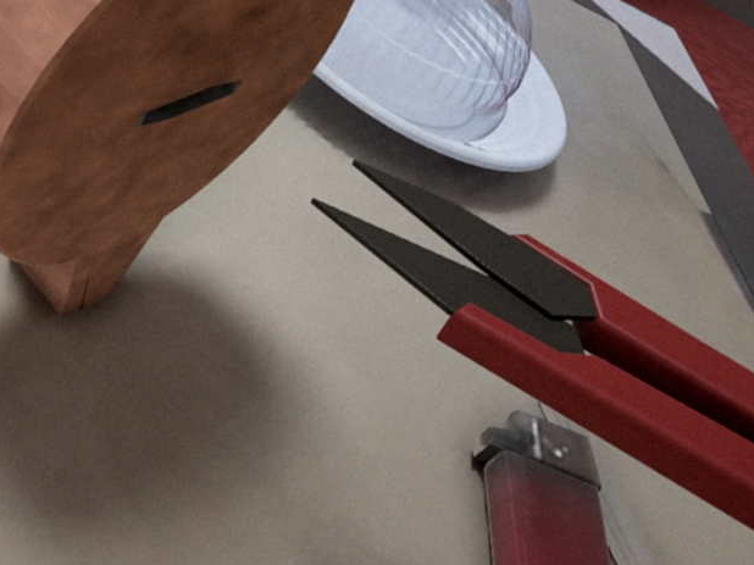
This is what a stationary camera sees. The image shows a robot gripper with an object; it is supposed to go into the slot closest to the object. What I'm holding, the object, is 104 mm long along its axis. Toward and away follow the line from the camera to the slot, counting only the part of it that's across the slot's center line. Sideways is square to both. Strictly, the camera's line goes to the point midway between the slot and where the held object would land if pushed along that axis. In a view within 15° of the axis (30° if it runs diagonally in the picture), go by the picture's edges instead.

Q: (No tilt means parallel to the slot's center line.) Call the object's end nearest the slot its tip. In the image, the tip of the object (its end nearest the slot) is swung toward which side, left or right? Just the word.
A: left

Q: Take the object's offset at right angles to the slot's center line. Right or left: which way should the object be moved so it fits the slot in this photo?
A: left

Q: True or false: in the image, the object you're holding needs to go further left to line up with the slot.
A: True
